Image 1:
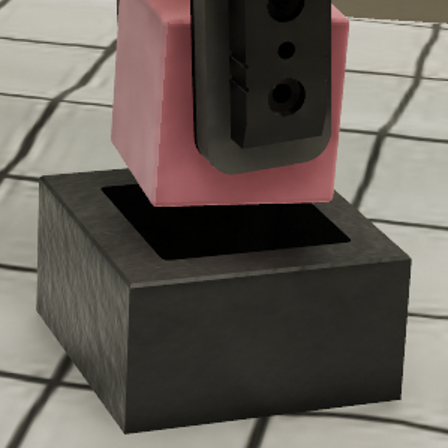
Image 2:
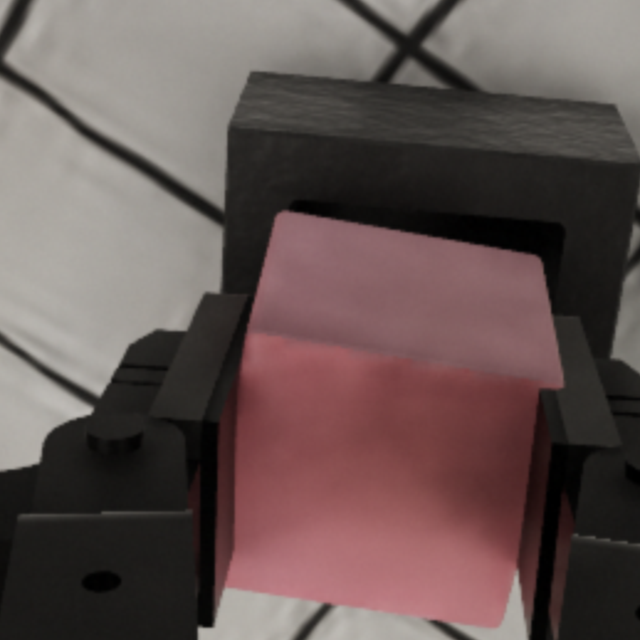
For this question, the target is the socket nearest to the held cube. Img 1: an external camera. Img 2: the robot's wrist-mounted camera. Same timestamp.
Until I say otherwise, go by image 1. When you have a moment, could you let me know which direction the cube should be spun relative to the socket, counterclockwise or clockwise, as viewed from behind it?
Counterclockwise
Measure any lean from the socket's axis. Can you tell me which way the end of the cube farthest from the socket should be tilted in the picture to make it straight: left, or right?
Left
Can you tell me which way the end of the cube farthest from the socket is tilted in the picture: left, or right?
Right
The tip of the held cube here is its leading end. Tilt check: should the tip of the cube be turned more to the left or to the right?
right
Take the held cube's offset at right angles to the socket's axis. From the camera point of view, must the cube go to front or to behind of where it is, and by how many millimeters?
To behind, 5 mm
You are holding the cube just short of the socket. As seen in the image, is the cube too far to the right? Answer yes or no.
No
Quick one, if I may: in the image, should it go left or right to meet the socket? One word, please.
right
